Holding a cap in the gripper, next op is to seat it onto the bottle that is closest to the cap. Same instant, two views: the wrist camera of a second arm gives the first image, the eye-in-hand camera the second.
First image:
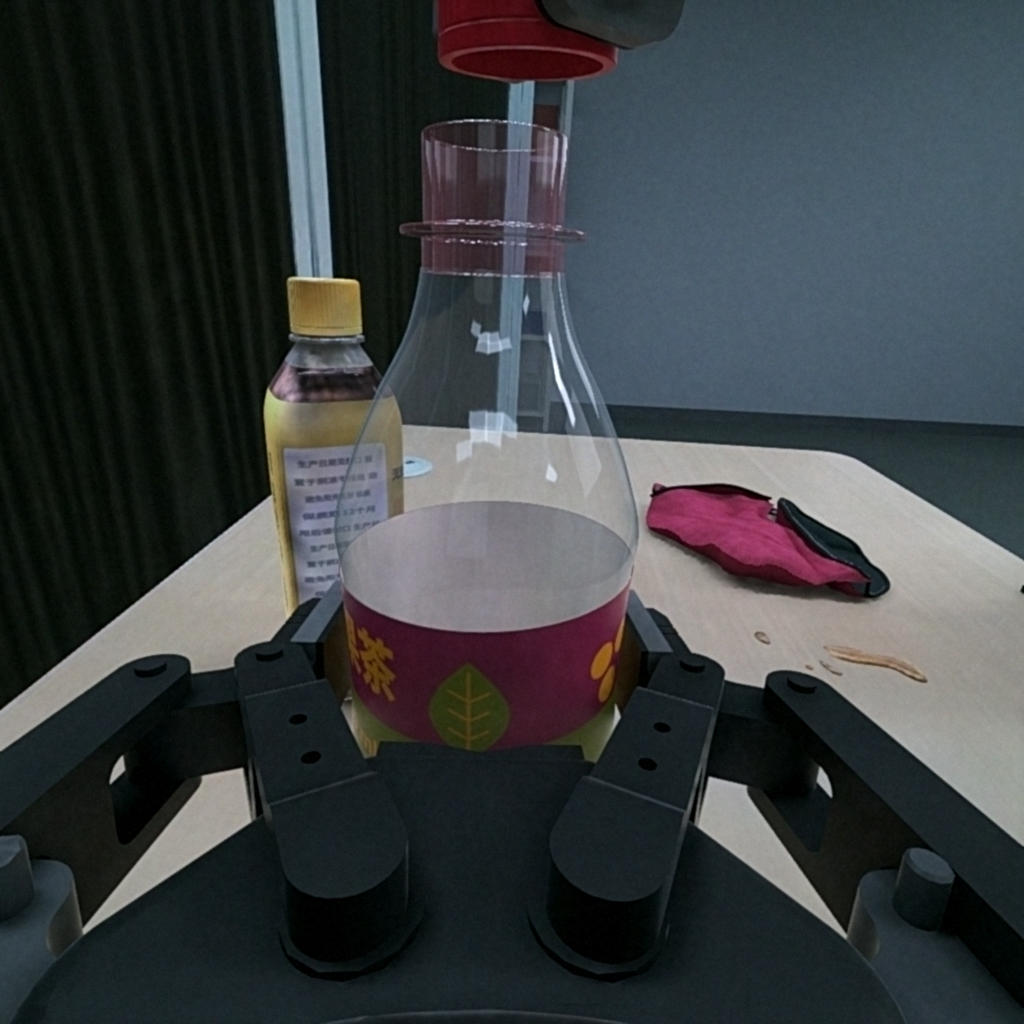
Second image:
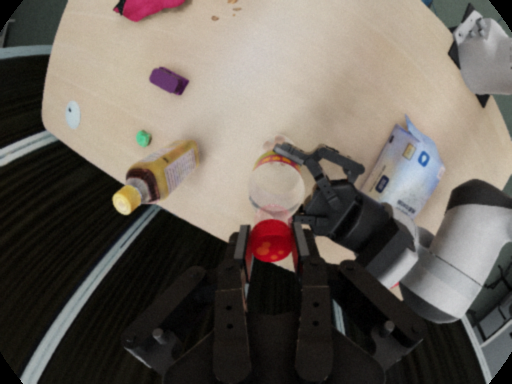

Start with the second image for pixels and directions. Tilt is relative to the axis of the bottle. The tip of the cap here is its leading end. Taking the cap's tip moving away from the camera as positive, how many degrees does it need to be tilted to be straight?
4°

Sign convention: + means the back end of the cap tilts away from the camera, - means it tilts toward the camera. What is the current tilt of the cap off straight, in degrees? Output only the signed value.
+4

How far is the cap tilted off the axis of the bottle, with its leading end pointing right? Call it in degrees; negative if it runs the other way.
-5

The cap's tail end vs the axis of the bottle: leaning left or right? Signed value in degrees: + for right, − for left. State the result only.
5

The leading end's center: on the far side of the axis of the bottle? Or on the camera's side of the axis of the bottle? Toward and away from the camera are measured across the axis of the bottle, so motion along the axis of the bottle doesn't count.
Camera's side

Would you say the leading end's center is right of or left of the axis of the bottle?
Left
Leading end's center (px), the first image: (527, 65)
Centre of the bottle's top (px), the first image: (495, 136)
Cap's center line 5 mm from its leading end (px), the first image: (528, 27)
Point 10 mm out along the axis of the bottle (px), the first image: (497, 64)
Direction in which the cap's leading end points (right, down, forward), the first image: [-0.03, 0.88, 0.48]
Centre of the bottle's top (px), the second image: (272, 231)
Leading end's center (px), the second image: (270, 234)
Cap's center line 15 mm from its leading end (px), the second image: (271, 249)
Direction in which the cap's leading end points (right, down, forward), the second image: [0.02, -0.51, 0.86]
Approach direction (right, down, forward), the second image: [0.10, -0.45, 0.89]
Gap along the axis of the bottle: 10.8 mm
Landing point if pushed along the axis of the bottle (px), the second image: (271, 225)
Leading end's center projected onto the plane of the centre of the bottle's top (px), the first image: (523, 141)

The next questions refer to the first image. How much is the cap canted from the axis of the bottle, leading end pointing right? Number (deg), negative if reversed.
1

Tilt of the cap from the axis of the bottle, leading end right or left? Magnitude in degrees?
Right, 1°
